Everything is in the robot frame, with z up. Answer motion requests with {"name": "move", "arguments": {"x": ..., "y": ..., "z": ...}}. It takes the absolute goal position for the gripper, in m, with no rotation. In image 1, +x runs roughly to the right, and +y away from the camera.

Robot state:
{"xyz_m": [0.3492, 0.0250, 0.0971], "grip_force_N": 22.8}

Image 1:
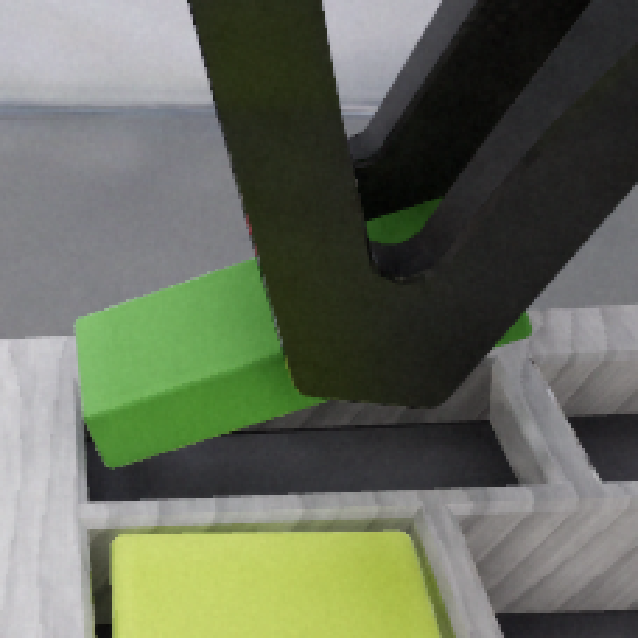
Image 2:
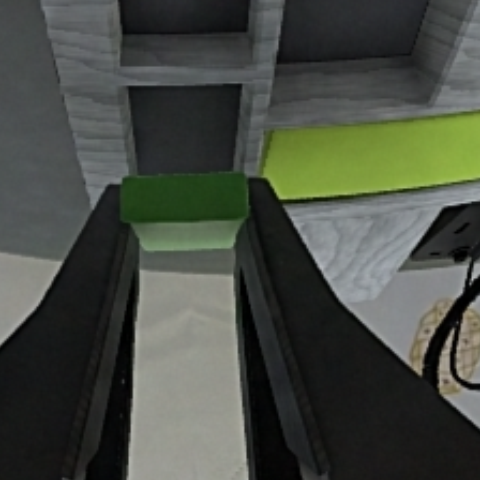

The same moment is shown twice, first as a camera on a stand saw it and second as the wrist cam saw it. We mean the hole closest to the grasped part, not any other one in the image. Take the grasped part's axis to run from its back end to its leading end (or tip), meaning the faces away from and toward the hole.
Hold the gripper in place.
{"name": "move", "arguments": {"x": 0.3492, "y": 0.0250, "z": 0.0971}}
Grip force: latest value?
22.8 N
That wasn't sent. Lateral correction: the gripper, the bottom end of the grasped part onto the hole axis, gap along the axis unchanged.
{"name": "move", "arguments": {"x": 0.3491, "y": 0.0247, "z": 0.0971}}
